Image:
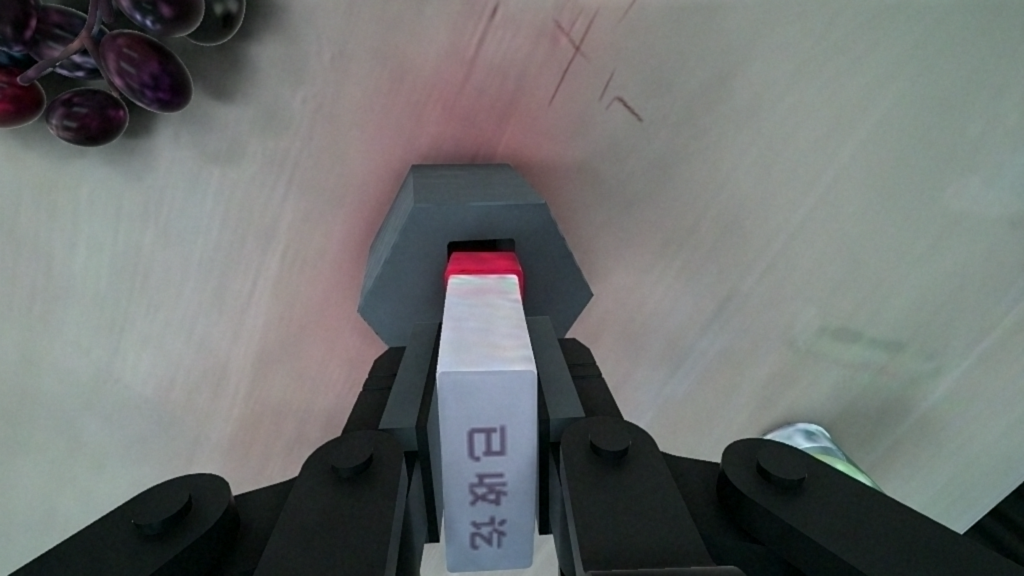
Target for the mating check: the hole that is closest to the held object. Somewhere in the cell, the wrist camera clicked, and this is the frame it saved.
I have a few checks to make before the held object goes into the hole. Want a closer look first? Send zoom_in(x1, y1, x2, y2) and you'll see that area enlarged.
zoom_in(310, 26, 860, 576)
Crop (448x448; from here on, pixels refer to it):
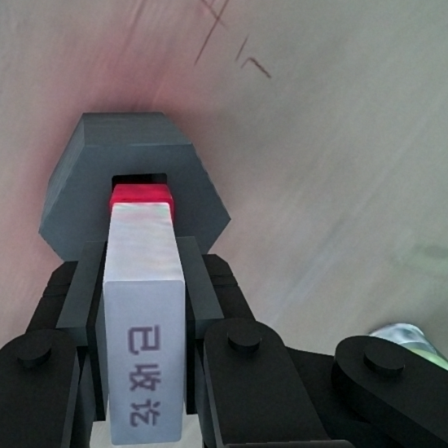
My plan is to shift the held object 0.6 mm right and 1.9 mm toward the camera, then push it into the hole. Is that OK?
Not yet. Tilt the held object's rear end 5° right and 12° away from the camera, pivoting on its leading end. Then make that move, and push it straight in.
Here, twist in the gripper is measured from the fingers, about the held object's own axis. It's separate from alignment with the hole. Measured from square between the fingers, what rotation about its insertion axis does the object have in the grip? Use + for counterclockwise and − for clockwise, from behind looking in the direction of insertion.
-2°
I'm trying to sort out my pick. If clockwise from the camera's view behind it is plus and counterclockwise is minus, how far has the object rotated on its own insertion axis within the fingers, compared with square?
2°
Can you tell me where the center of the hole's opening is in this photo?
(139, 226)
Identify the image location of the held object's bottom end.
(141, 238)
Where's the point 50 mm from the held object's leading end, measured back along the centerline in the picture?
(143, 318)
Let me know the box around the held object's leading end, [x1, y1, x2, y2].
[114, 183, 168, 289]
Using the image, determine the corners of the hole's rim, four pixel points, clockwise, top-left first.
(111, 175), (167, 172), (164, 270), (115, 274)
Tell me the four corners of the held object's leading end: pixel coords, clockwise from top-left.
(114, 183), (168, 183), (166, 288), (117, 289)
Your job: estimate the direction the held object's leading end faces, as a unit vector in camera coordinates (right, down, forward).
[-0.07, -0.27, 0.96]
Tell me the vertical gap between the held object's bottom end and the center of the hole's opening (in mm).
5.0 mm
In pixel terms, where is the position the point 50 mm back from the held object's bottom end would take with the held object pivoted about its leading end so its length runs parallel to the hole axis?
(175, 350)
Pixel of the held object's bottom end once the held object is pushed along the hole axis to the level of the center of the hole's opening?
(139, 231)
